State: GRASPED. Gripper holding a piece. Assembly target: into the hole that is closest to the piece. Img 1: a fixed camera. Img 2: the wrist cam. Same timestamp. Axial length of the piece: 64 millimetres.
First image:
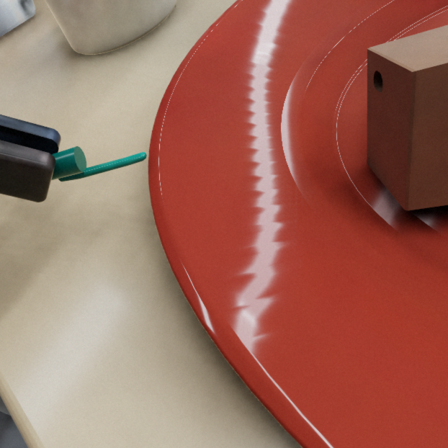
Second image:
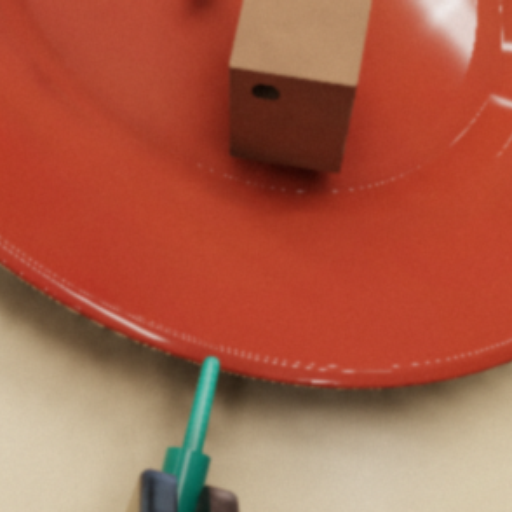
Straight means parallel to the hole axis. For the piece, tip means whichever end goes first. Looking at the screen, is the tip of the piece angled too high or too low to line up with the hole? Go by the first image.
Too high
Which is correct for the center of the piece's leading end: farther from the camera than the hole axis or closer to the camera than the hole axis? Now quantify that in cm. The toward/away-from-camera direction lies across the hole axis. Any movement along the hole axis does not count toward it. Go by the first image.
Farther, 0.16 cm
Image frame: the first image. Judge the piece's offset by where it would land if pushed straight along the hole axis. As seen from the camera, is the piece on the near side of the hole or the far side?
far
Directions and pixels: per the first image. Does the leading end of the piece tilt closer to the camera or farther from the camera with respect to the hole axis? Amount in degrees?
Closer, 2°
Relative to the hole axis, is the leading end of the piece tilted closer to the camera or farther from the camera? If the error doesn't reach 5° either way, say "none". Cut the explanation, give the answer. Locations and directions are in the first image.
none
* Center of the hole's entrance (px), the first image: [378, 81]
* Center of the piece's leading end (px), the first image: [146, 155]
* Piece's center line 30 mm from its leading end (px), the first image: [69, 176]
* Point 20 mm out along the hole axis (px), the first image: [292, 103]
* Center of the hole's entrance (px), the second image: [265, 92]
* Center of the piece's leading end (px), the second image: [213, 357]
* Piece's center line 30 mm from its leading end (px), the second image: [182, 492]
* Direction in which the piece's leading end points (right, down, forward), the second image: [0.21, -0.94, 0.26]
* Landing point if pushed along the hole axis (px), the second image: [265, 105]
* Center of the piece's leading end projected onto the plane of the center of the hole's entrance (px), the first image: [377, 99]
